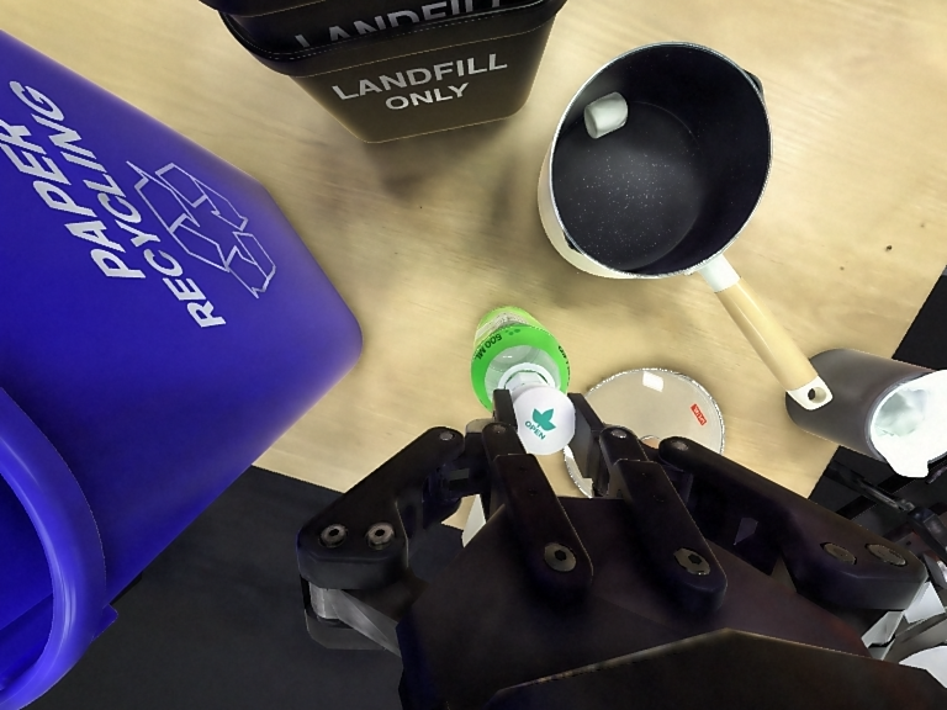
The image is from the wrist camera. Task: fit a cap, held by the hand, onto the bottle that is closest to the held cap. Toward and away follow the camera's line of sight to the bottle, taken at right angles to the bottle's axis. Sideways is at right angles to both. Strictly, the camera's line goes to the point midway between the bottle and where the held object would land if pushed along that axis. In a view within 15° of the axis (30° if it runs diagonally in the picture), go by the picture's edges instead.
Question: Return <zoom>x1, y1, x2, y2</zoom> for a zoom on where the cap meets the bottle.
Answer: <zoom>450, 360, 580, 490</zoom>
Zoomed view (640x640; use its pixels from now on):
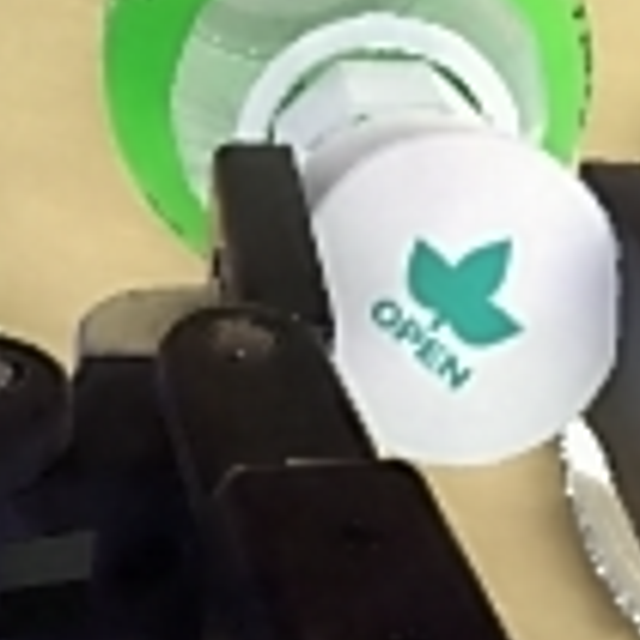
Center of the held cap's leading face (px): (416, 261)
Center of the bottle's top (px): (397, 211)
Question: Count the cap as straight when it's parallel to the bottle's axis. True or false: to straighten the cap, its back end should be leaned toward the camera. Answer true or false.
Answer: false
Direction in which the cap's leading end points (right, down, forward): [0.00, 0.02, 1.00]
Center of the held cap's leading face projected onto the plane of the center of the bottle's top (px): (405, 229)
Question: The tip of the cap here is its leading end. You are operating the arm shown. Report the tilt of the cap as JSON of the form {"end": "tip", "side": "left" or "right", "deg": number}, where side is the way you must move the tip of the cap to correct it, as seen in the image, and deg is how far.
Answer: {"end": "tip", "side": "right", "deg": 7}
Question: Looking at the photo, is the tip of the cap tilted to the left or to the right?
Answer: To the left.
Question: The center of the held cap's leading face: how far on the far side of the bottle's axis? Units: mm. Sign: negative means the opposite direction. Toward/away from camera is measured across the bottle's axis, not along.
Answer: 2.2
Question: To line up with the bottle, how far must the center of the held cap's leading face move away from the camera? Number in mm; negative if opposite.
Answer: -2.2
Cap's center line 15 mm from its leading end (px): (446, 285)
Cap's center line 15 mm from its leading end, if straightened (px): (438, 322)
